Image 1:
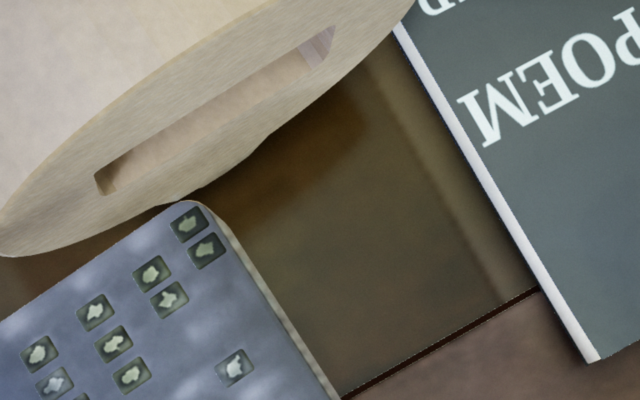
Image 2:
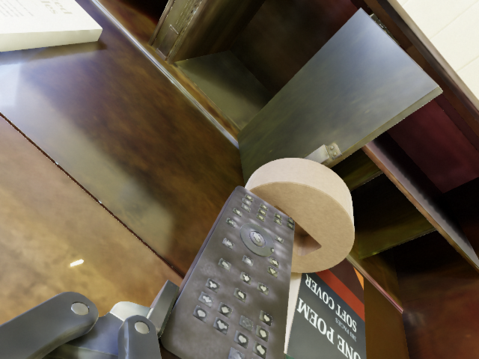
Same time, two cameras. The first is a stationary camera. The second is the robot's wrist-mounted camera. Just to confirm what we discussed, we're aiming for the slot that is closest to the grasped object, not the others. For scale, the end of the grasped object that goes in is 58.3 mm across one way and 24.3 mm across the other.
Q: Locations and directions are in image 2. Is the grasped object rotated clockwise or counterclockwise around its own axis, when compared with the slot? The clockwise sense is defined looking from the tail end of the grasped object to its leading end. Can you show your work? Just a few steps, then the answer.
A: Across its leading end, its midline runs from (233, 193) to (286, 227)
Matched to the slot, that would run from (237, 189) to (282, 230)
So it's rolled about 11° counterclockwise
=> Counterclockwise

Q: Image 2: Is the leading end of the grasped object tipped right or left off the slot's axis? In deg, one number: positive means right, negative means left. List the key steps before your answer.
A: Leading end at (260, 210)
50 mm back along its center line: (248, 249)
If it were straight, that would be at (243, 254)
The difference has a component of 3.4 px right
At about 1.43 px/mm, that's 3.4 / 1.43 = 2.4 mm
Its tail end leans asin(2.4 / 50) = 3° that way, so its leading end points left
=> -3

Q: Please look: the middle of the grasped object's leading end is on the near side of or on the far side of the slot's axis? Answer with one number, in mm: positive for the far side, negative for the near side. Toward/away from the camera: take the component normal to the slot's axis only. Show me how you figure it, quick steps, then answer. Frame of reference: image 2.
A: Image 2: leading end at (260, 210), slot at (289, 232)
Image 1: leading end at (93, 275), slot at (216, 113)
Let g be the gap along the axis, d the offset away from image 2's camera, and s the offset to the right in image 2
s ≈ -30.2 mm
In image 2 it looks -12.1 mm out along the axis: 0.7 g + 0.72 d + 0.06 s = -12.1
In image 1 it looks 14.1 mm out along the axis: 0.98 g + 0.2 d - 0.09 s = 14.1
Solving: g = 18.1 mm, d = -31.9 mm
=> -31.9

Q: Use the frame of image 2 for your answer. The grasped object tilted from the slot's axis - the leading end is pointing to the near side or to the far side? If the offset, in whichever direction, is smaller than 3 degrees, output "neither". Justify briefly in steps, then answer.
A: If it were straight, the grasped object would be seen about 42° from end-on
It's seen about 34° from end-on
Its tail end leans 42 - 34 = 8° to the near side, so its leading end points to the far side
=> Far side
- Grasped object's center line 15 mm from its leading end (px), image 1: (129, 334)
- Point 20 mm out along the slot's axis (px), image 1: (265, 186)
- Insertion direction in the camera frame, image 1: [-0.55, -0.82, 0.14]
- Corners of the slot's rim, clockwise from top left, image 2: (256, 218), (276, 204), (322, 246), (300, 257)
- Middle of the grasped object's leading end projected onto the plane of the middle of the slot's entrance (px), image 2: (264, 198)
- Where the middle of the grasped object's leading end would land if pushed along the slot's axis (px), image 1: (47, 205)

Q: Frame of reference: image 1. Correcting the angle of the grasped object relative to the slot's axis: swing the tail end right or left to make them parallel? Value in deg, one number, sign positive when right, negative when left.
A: +1

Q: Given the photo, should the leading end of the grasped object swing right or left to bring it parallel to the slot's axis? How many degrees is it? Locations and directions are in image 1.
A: 1 degree left
